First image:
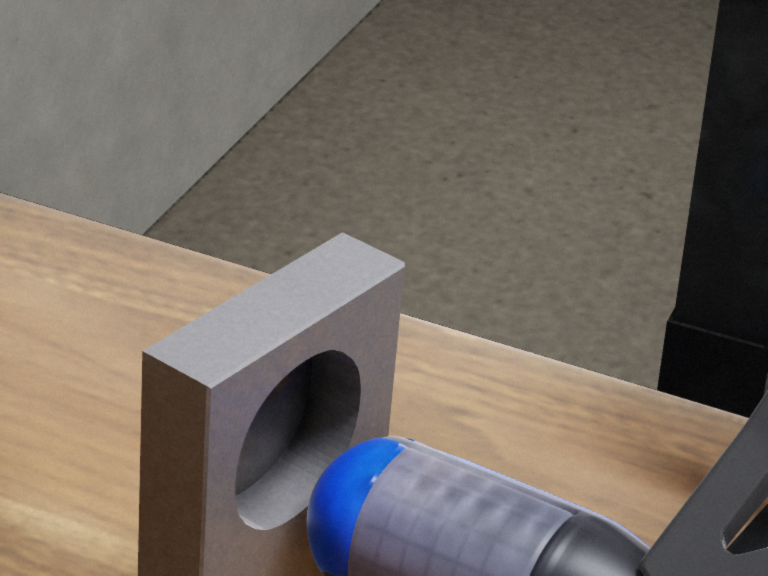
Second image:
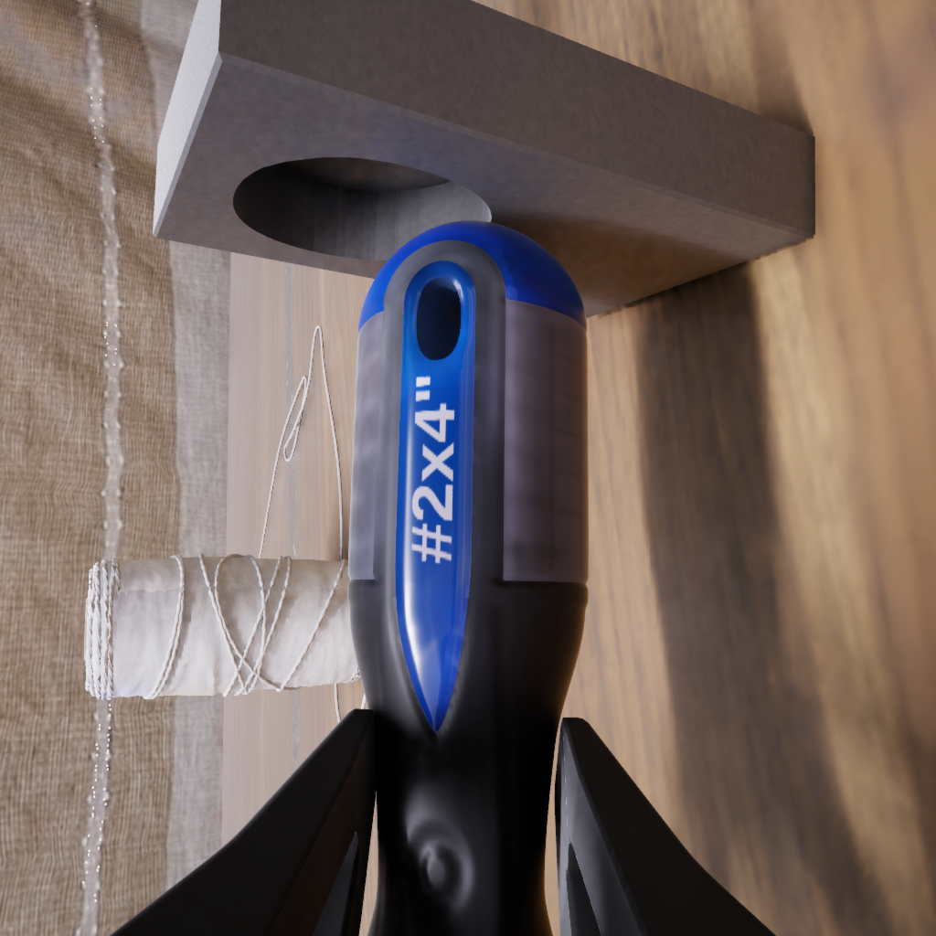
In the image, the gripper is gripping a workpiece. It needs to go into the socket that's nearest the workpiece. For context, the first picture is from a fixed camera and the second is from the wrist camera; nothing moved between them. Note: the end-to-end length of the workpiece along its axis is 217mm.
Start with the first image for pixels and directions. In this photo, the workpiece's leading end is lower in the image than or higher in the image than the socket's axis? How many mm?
Lower, 6.8 mm
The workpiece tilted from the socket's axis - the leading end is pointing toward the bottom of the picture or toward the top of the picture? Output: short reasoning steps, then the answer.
Leading end at [323, 493]
30 mm back along its center line: [453, 548]
If it were straight, that would be at [444, 561]
The difference has a component of 15.2 px toward the top of the picture
At about 5.23 px/mm, that's 15.2 / 5.23 = 2.9 mm
Its back end leans asin(2.9 / 30) = 6° that way, so its leading end points toward the bottom of the picture
So: Down
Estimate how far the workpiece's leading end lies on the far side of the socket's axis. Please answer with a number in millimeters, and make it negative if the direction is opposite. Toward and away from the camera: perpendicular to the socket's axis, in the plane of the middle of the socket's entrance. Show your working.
The first image: leading end at [323, 493], socket at [299, 440]
The second image: leading end at [473, 238], socket at [363, 217]
Let g be the gap along the axis, d the offset away from the first image's camera, and s the offset downward in the first image
s ≈ 6.8 mm
In the first image it looks 9.3 mm out along the axis: 0.87 g + 0.49 d = 9.3
In the second image it looks 16.8 mm across the axis (right is positive): 0.9 d + 0.44 s = 16.8
Solving: g = 2.0 mm, d = 15.3 mm
So: 15.3
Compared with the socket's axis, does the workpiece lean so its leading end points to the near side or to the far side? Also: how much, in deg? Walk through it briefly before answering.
If it were straight, the workpiece would be seen about 62° from end-on
It's seen about 64° from end-on
Its back end leans 64 - 62 = 2° to the far side, so its leading end points to the near side
So: Near side, 2°
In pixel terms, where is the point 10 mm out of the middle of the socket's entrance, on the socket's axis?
[339, 462]
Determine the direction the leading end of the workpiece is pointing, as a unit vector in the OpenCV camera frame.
[-0.84, -0.31, 0.44]
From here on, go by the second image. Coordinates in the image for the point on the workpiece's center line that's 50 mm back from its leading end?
[466, 566]
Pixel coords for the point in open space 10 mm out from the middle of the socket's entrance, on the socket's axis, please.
[361, 282]
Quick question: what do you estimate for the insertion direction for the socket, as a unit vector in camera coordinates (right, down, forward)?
[0.03, -1.00, 0.07]
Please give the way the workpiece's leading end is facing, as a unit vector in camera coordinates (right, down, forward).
[0.02, -0.98, 0.17]
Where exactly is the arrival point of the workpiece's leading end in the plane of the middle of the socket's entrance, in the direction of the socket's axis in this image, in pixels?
[473, 225]
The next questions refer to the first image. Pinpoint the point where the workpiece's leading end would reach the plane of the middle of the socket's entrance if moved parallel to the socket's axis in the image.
[315, 489]
